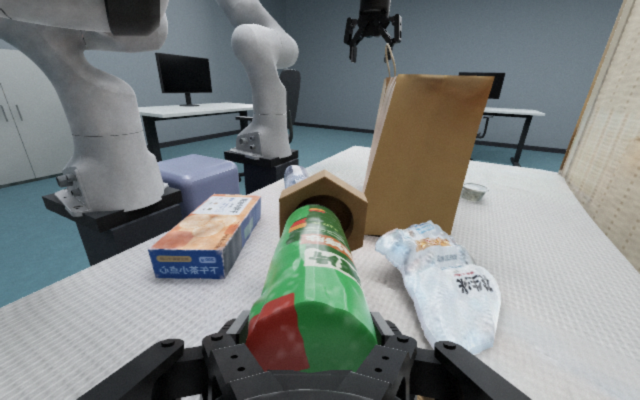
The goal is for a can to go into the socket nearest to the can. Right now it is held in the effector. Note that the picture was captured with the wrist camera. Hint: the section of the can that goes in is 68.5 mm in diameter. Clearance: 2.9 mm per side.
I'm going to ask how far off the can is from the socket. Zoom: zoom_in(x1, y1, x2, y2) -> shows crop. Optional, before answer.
zoom_in(180, 100, 480, 400)
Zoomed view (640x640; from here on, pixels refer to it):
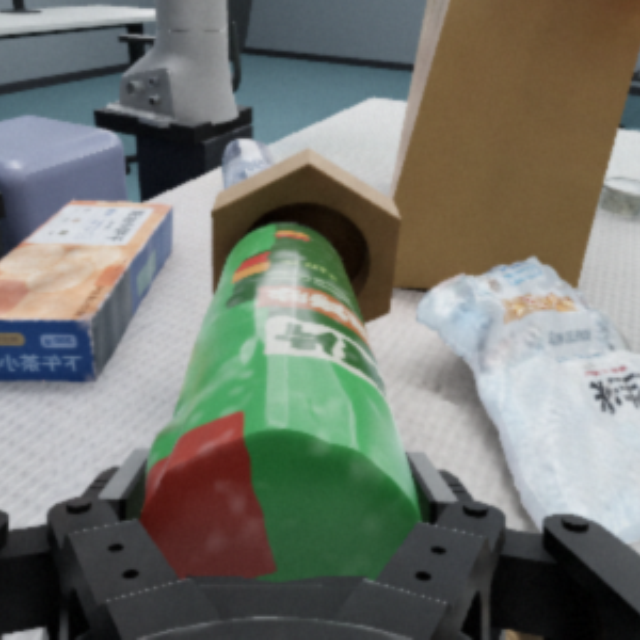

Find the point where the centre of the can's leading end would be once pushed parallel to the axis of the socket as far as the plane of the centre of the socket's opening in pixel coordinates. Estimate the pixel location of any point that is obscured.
(284,275)

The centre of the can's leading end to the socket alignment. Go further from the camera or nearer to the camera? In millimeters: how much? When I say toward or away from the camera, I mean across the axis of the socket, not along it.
nearer, 7.0 mm

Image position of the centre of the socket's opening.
(303,264)

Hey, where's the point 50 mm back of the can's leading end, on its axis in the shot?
(283,315)

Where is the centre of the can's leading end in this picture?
(284,282)

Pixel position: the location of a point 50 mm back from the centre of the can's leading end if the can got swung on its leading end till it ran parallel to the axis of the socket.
(281,333)

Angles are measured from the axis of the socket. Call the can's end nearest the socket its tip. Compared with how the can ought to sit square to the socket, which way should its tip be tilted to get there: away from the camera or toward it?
Toward it

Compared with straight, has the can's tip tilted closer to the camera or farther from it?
Farther from the camera.
